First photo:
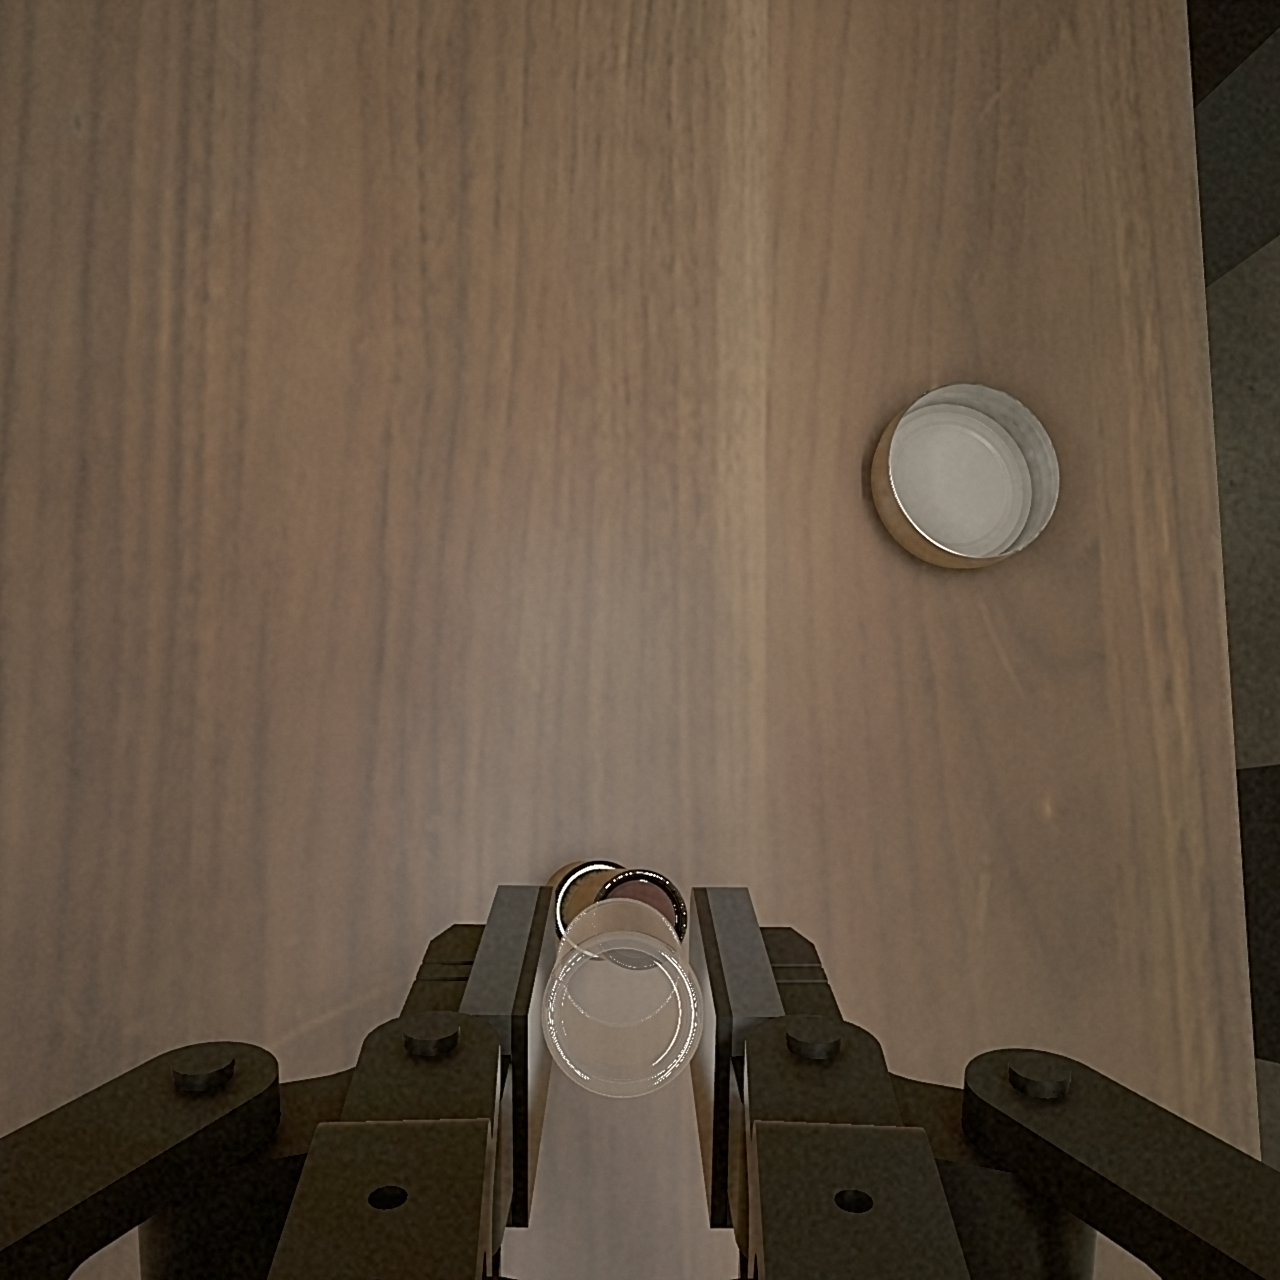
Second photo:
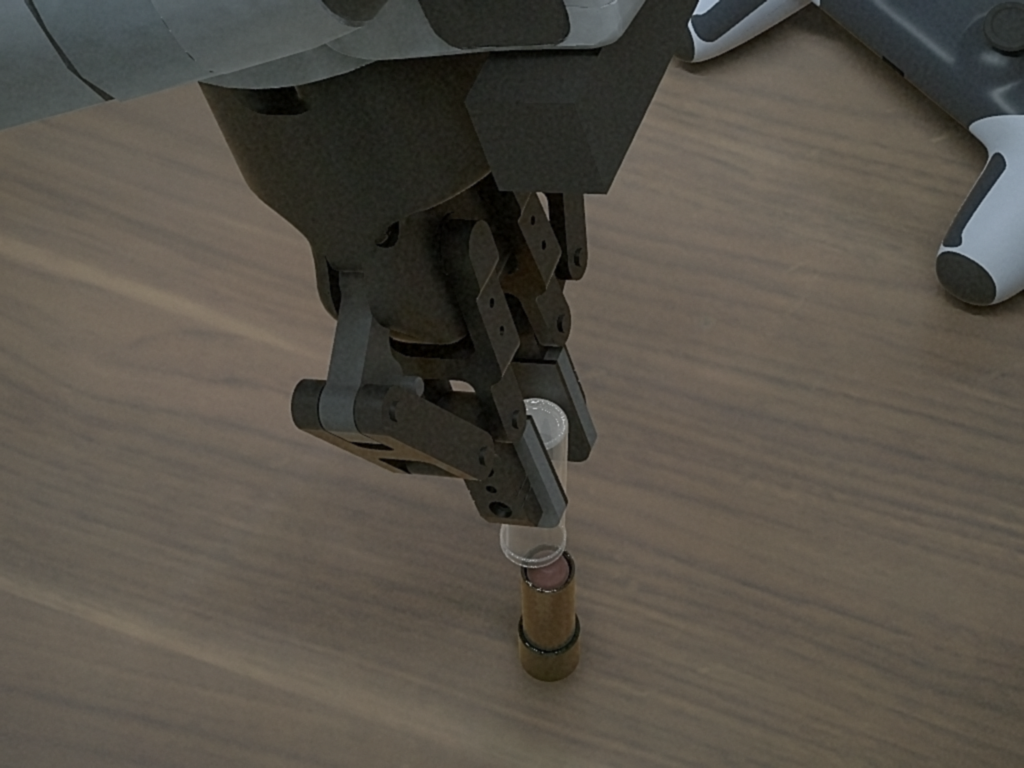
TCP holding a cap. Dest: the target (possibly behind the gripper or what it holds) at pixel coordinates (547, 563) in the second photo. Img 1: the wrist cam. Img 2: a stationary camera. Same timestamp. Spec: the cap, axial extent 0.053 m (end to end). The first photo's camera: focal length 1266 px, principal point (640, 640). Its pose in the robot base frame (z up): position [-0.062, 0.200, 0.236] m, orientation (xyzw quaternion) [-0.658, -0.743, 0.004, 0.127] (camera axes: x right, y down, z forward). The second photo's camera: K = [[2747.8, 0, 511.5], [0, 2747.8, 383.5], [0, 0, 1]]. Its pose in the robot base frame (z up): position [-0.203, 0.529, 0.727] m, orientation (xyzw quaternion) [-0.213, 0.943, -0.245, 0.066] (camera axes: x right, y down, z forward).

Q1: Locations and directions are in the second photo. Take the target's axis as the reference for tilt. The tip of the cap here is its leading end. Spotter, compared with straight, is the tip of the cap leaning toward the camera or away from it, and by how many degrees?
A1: Toward the camera, 9.3°
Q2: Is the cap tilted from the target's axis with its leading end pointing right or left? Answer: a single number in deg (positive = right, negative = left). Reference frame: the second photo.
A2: -1.6
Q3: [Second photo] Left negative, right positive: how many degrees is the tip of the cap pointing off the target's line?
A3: -1.6°
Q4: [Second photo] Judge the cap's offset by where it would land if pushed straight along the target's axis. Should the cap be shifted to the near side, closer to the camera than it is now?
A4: Yes
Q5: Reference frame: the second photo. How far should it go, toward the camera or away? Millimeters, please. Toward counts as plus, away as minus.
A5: +5.7 mm
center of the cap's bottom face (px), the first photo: (619, 960)
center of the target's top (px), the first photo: (643, 920)
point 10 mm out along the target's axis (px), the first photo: (656, 923)
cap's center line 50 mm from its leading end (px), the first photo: (622, 1010)
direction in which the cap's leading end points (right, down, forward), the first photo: [-0.02, 0.14, 0.99]
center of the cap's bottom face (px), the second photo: (533, 541)
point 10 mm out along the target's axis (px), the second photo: (547, 547)
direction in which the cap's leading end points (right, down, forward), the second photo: [-0.01, 0.63, 0.78]
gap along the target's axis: 2.4 mm
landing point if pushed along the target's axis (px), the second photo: (533, 544)
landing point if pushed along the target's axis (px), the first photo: (617, 959)
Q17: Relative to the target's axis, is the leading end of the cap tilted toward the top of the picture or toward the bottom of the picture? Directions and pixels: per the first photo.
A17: up
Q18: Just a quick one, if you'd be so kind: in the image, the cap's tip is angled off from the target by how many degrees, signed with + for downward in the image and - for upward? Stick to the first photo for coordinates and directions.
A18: -1.8°
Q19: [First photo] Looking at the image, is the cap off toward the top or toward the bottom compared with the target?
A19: It's off toward the bottom of the image.
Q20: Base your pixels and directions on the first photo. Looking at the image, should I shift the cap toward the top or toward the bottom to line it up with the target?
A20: Shift it toward the top of the image.
